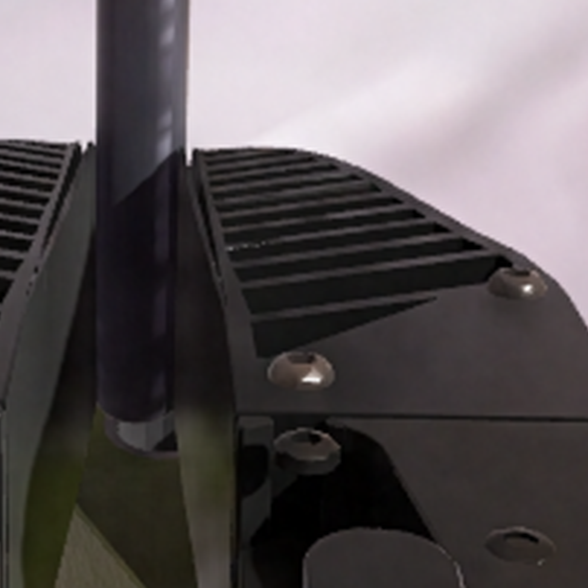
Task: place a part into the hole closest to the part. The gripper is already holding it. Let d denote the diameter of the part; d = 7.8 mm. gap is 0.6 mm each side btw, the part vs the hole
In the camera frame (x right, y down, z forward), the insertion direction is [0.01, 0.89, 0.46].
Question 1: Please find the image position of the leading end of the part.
(136, 404)
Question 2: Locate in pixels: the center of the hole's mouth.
(161, 424)
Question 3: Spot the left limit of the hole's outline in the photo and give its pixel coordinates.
(113, 423)
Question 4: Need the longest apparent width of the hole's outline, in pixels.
94 px
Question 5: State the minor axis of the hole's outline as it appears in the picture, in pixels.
54 px
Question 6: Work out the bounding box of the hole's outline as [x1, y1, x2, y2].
[114, 397, 208, 452]
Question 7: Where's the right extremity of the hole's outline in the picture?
(209, 425)
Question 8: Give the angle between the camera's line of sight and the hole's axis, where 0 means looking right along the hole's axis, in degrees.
55°
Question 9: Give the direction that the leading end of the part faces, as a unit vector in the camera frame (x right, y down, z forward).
[0.00, 0.89, 0.45]
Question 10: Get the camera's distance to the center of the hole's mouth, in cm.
17.5 cm
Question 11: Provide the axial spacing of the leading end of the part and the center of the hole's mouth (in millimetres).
5.0 mm
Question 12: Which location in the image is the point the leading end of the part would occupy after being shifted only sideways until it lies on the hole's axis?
(162, 381)
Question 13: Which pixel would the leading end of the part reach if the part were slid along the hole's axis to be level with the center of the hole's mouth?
(136, 447)
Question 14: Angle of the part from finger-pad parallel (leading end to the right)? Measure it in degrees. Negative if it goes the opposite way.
0
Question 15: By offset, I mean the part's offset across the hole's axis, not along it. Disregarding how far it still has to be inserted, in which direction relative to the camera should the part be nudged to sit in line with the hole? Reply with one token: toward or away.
away
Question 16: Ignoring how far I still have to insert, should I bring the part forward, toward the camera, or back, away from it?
I should bring it back.
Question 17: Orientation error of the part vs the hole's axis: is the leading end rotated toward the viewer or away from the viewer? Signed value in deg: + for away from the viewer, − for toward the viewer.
-1
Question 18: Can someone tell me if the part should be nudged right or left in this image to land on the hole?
It should be nudged right.
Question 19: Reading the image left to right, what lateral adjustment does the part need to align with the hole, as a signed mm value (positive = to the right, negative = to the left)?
+2.4 mm
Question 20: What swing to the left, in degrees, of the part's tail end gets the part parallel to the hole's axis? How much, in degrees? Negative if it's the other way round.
0
